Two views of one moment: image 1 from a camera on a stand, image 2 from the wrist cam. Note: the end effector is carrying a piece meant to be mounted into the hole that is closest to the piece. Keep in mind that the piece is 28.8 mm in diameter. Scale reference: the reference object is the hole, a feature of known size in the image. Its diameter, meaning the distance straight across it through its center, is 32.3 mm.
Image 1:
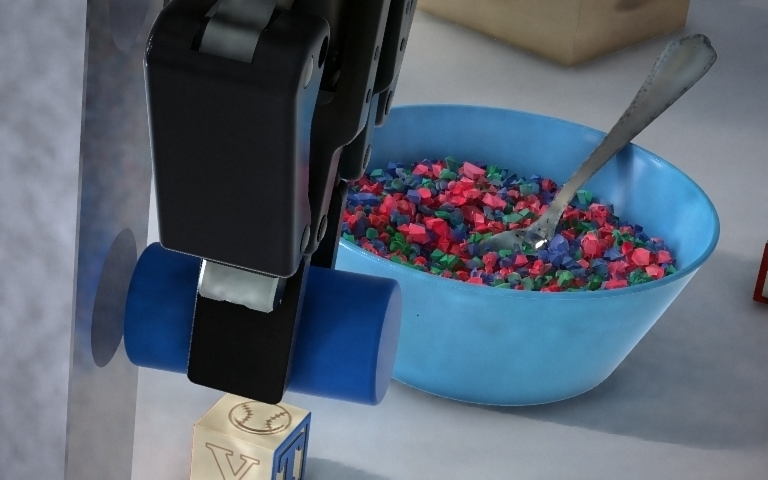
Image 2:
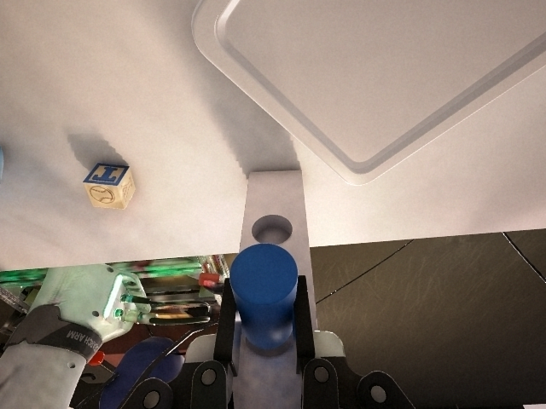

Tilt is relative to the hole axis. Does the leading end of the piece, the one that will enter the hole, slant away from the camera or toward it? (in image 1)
away
